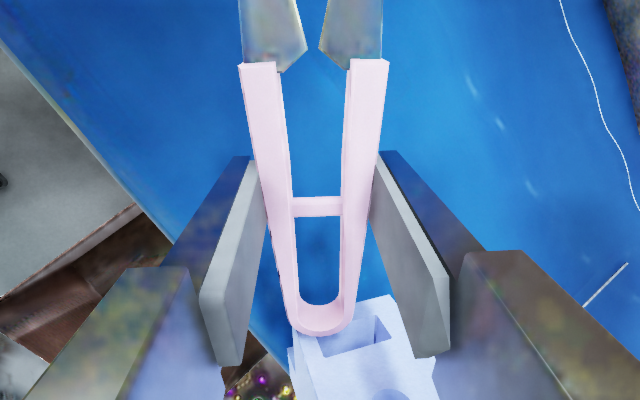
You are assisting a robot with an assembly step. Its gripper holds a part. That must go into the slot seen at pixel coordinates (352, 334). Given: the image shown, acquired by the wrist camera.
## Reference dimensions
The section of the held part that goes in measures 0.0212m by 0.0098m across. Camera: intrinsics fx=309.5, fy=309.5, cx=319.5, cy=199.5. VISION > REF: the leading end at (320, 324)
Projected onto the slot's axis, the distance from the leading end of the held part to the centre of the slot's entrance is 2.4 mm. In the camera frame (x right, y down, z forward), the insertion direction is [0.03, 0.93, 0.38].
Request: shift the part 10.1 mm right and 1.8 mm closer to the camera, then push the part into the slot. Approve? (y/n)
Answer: No. Swing the part's rear end 8 degrees farther from the camera, pivoting on its leading end. Twist it 16 degrees counterclockwise, as seen from its rear end. Then make that move, and push it straight in.
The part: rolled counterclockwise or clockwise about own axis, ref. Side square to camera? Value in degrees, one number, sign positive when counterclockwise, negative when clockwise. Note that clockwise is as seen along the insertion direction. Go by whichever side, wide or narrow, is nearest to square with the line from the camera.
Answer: 1
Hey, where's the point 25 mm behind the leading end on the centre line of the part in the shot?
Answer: (318, 263)
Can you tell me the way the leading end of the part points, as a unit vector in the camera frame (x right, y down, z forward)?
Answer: [0.02, 0.87, 0.50]
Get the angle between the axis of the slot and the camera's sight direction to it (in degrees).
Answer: 44
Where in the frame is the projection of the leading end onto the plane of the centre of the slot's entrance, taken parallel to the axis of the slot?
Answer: (320, 329)
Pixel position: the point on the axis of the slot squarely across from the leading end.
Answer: (352, 328)
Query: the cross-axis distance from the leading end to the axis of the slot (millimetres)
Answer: 10.2
